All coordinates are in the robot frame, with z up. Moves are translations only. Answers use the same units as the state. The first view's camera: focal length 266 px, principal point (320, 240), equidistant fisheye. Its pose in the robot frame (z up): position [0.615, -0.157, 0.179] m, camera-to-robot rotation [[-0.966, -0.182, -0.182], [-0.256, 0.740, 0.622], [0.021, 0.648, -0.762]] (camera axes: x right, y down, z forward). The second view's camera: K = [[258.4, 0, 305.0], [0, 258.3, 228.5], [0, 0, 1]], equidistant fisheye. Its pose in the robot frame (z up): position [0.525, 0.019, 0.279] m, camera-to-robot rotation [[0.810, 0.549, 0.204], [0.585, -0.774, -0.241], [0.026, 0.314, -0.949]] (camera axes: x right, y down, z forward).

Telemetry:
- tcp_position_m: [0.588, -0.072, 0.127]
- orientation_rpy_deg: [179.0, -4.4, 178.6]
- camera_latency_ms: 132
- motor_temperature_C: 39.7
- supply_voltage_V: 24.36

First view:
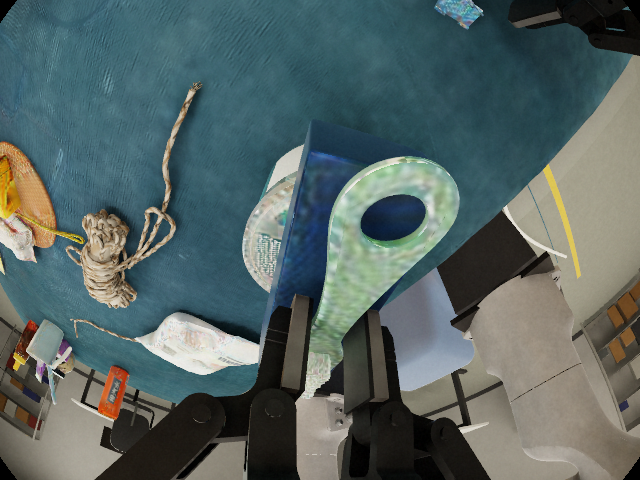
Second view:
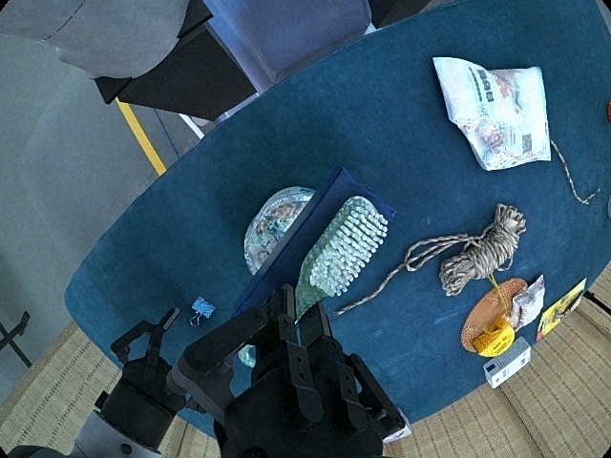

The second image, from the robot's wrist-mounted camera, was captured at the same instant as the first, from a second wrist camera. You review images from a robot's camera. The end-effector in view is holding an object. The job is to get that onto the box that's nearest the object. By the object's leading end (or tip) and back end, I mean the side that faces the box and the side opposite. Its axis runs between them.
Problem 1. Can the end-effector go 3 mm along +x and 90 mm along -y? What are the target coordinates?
[0.591, -0.162, 0.127]
